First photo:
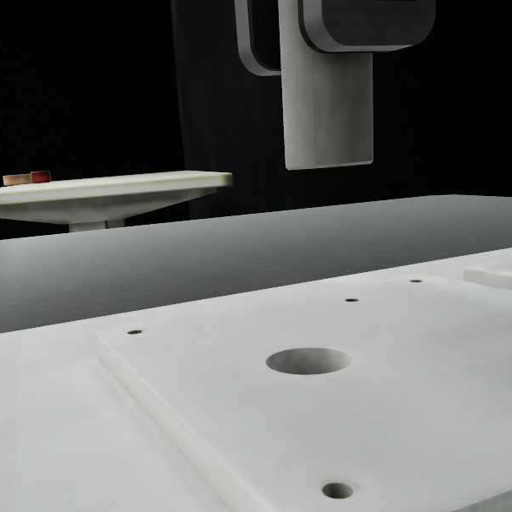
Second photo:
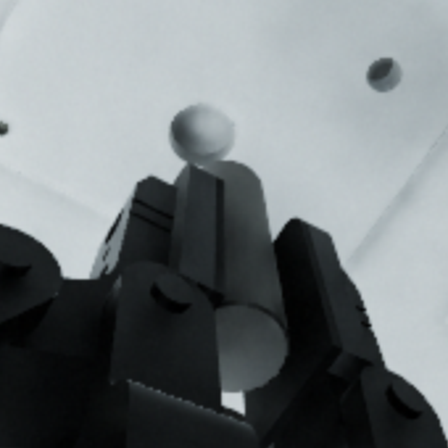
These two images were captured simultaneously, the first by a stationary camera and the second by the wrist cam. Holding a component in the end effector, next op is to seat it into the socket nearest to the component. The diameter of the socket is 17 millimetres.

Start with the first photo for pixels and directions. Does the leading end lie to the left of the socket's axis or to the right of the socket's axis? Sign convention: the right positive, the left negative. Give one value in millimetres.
+5

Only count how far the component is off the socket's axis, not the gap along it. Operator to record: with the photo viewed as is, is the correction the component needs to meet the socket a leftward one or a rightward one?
Leftward
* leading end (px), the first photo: [329, 166]
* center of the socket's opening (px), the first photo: [308, 359]
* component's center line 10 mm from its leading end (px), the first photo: [327, 110]
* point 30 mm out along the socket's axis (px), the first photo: [302, 211]
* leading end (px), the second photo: [224, 194]
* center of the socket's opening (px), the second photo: [202, 135]
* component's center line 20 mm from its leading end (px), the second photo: [227, 244]
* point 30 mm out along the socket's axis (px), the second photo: [202, 187]
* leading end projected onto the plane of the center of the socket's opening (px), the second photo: [220, 127]
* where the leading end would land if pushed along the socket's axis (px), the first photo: [334, 359]

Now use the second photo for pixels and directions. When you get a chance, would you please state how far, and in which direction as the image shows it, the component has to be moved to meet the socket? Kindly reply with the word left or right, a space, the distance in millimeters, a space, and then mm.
left 5 mm
